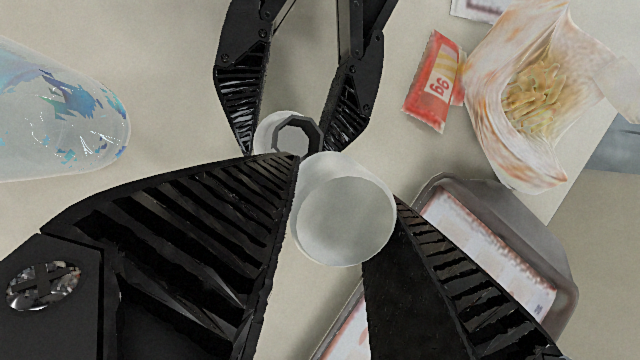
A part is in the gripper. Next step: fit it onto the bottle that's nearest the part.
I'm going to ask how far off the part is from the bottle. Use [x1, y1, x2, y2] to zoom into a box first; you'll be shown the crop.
[240, 80, 450, 290]
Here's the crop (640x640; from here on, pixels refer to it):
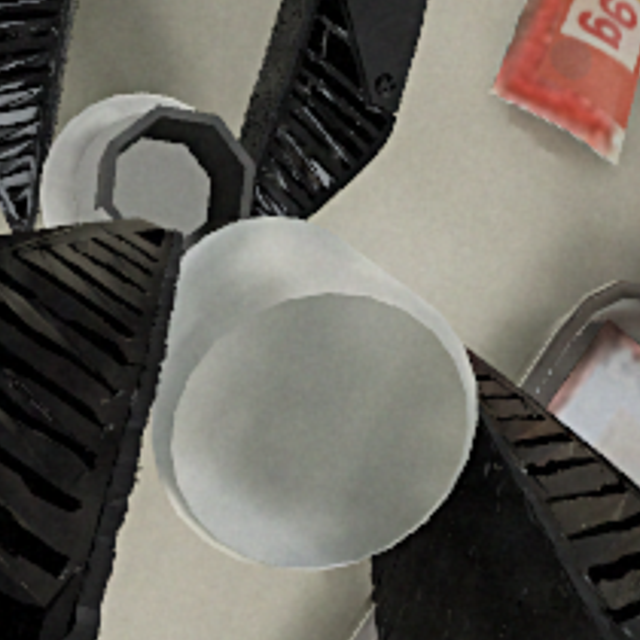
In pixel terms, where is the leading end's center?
[269, 332]
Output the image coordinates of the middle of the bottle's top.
[180, 184]
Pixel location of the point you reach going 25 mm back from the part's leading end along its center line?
[319, 430]
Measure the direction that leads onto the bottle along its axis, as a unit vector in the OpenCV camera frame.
[-0.25, -0.11, 0.96]
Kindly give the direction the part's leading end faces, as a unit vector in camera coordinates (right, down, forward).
[-0.13, -0.28, 0.95]
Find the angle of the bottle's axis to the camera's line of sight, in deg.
10°
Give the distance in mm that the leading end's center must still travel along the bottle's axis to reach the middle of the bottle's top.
Hard to tell when looking along the axis: about 9 to 20 mm. A look from the side would help.
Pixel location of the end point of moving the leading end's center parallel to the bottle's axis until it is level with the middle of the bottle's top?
[232, 314]
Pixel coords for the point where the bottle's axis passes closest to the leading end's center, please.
[206, 174]
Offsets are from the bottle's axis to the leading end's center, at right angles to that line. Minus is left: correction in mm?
-7 mm
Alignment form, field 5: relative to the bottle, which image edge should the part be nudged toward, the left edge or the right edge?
Left edge
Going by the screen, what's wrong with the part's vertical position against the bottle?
It's low
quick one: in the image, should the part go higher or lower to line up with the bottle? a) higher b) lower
a
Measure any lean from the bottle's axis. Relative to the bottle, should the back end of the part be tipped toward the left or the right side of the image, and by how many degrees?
Toward the right side, 7 degrees
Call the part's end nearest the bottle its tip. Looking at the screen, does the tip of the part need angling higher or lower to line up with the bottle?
Lower
